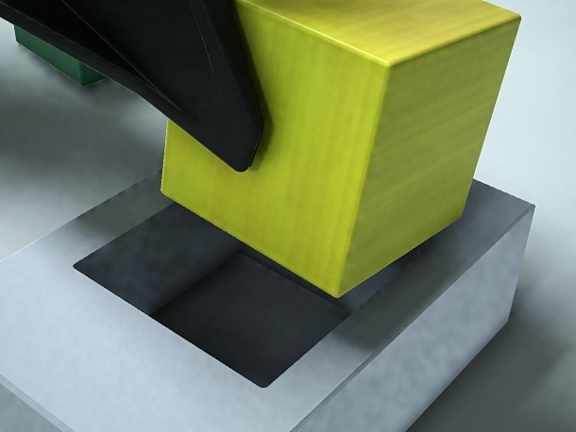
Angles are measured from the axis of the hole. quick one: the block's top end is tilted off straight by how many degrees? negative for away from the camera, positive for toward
-5°

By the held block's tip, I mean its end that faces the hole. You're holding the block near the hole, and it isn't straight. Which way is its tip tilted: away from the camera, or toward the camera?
toward

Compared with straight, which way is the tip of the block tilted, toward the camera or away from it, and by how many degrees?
Toward the camera, 5°

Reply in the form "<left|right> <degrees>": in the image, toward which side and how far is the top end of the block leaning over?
right 7

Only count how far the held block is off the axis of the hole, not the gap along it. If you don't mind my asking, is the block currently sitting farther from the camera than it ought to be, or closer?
farther

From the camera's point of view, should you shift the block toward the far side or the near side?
The near side

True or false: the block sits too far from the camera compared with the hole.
True

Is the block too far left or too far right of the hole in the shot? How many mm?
Right, 14.2 mm
